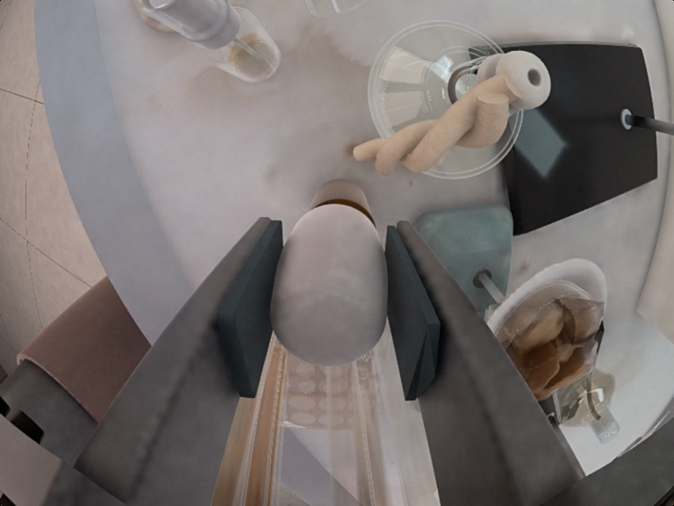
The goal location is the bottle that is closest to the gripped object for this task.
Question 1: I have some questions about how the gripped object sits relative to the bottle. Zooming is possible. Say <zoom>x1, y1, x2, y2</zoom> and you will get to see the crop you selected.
<zoom>200, 140, 490, 430</zoom>
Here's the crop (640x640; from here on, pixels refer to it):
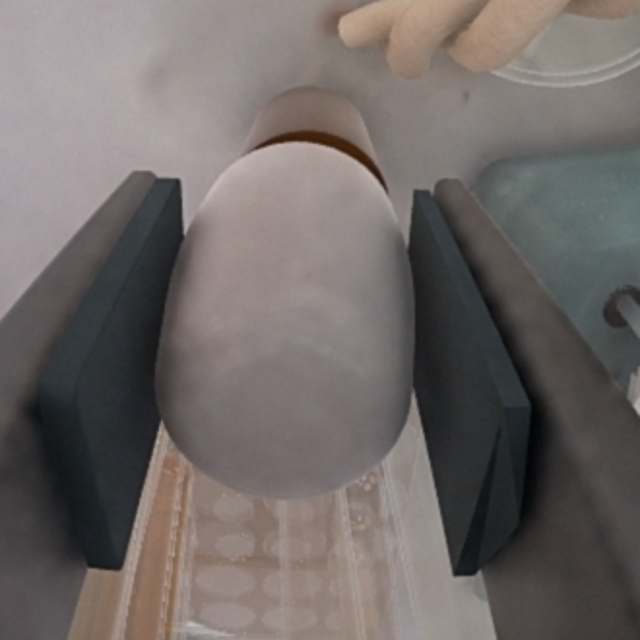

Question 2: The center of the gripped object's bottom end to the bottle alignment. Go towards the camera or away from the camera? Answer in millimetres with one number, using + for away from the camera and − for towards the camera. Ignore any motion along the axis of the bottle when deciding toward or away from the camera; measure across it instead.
5.5

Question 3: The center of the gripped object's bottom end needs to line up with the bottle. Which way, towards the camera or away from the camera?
Away

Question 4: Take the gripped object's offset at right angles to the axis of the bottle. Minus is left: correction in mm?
1.7 mm

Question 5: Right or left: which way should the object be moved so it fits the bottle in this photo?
right

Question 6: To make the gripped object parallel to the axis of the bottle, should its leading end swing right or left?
Left

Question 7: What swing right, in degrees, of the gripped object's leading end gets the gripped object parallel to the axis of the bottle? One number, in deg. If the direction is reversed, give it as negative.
-1.6
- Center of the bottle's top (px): (308, 217)
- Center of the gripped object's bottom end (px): (297, 238)
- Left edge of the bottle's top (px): (227, 217)
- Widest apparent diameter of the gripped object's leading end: 198 px
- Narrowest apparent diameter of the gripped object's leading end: 183 px
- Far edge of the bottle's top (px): (307, 290)
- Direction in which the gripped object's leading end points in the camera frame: [0.03, -0.39, 0.92]
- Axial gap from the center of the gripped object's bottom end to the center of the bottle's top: 23.6 mm
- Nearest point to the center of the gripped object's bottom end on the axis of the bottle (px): (309, 272)
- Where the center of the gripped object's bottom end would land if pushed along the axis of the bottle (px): (298, 189)
